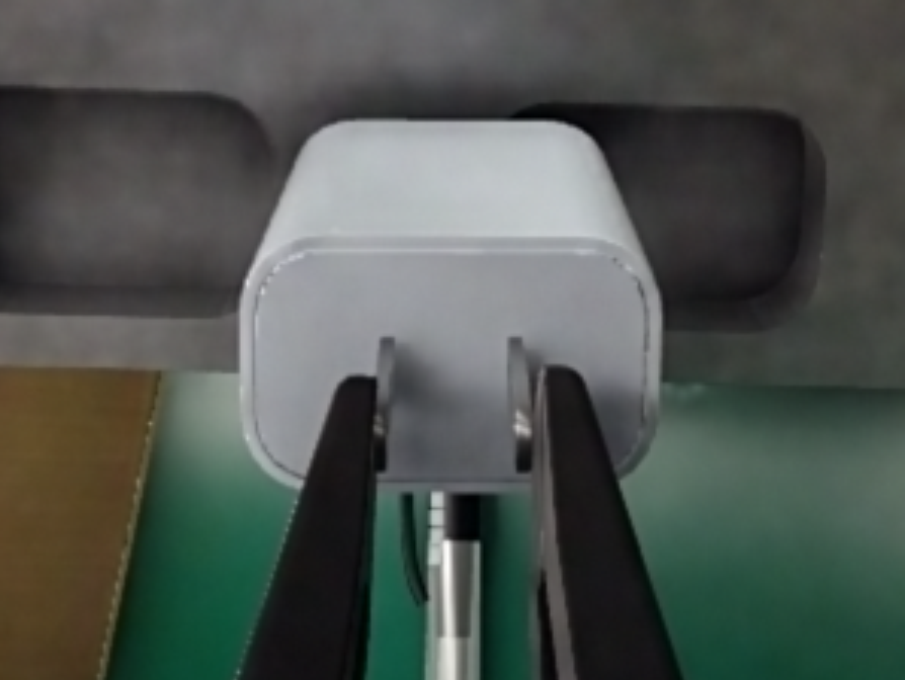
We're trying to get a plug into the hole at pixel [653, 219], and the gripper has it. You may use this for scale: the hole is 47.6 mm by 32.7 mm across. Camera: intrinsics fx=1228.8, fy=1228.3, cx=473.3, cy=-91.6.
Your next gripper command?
Move the plug 26.9 mm right and 8.3 mm away from the camera. Then push it straight in.
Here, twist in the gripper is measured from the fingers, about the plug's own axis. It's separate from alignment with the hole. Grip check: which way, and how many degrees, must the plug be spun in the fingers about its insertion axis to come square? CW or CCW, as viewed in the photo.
CW 2°
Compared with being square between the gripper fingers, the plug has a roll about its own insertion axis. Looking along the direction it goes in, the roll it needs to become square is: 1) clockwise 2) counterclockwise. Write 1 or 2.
1
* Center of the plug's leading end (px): [451, 217]
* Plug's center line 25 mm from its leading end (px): [451, 294]
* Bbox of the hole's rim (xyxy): [478, 99, 831, 335]
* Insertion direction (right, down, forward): [-0.01, -0.12, 0.99]
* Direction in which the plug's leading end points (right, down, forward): [-0.02, -0.10, 1.00]
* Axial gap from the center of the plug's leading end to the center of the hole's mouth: 5.6 mm
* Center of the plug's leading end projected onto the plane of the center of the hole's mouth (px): [451, 202]
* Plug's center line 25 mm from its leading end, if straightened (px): [450, 300]
